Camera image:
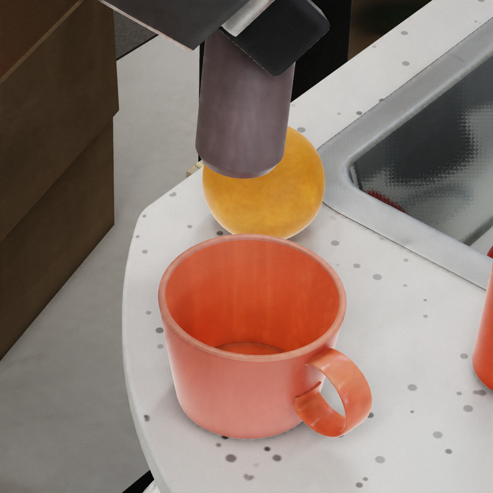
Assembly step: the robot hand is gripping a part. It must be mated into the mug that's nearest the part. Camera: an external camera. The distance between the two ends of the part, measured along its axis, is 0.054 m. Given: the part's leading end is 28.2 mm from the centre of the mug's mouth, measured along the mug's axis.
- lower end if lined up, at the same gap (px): (256, 224)
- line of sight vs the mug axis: 48°
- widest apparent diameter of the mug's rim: 174 px
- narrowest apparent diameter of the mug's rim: 116 px
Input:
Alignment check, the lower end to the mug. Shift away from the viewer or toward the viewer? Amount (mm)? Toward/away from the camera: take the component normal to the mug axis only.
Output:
toward, 31.1 mm
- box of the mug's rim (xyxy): [165, 238, 339, 355]
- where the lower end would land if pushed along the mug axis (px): (235, 229)
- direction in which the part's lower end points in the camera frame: [-0.10, 0.82, 0.56]
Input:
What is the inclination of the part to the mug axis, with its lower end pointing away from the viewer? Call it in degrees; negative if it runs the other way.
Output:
-6
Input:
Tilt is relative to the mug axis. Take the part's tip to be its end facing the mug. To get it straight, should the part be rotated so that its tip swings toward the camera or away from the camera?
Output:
Away from the camera
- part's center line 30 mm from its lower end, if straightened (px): (241, 79)
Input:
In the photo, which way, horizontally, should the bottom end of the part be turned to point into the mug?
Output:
Right
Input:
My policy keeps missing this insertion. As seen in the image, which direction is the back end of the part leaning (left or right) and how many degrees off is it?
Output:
Right, 3 degrees
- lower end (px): (238, 158)
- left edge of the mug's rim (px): (165, 291)
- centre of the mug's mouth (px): (252, 295)
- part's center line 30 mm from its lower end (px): (247, 74)
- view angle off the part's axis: 58°
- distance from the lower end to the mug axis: 31.7 mm
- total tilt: 7°
